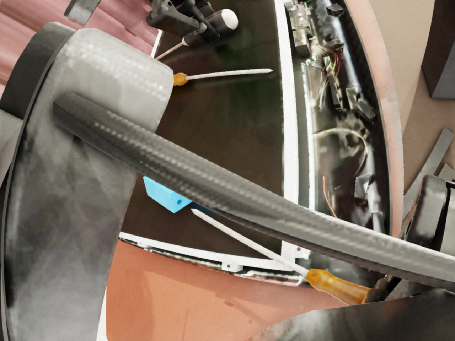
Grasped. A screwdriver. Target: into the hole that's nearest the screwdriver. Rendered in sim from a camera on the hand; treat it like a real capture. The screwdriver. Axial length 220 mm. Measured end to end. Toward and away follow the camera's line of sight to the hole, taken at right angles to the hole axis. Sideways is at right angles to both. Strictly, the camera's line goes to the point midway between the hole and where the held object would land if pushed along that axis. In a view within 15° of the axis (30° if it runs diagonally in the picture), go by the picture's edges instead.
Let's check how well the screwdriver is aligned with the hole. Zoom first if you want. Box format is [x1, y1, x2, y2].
[130, 170, 230, 270]
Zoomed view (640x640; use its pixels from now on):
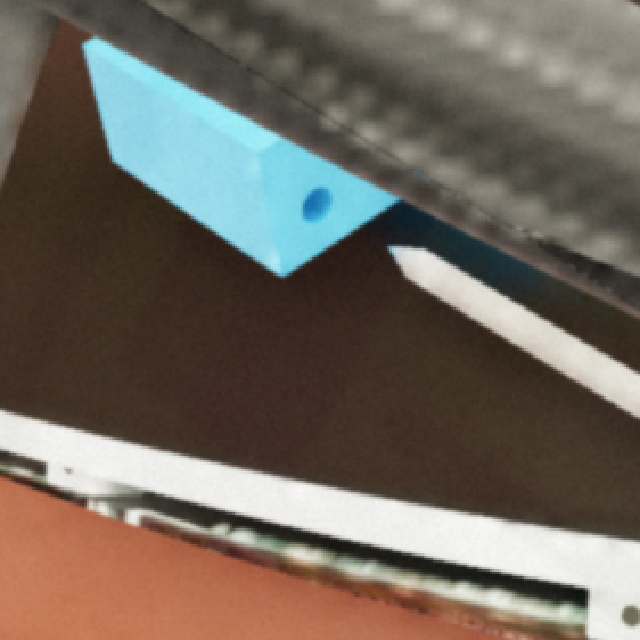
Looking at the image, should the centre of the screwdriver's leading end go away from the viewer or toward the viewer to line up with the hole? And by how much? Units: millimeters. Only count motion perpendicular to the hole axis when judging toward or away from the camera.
Toward, 6.8 mm
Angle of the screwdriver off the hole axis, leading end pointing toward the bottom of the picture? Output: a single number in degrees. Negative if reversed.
-1
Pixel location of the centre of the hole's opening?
(317, 205)
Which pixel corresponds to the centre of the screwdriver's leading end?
(387, 246)
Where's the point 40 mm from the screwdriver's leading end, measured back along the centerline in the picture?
(593, 370)
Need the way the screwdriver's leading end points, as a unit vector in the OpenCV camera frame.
[-0.76, -0.30, 0.57]
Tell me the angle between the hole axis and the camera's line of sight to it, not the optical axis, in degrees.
49 degrees
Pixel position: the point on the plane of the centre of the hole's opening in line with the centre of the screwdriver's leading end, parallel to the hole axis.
(343, 219)
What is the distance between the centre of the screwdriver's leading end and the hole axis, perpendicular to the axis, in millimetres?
6.8 mm
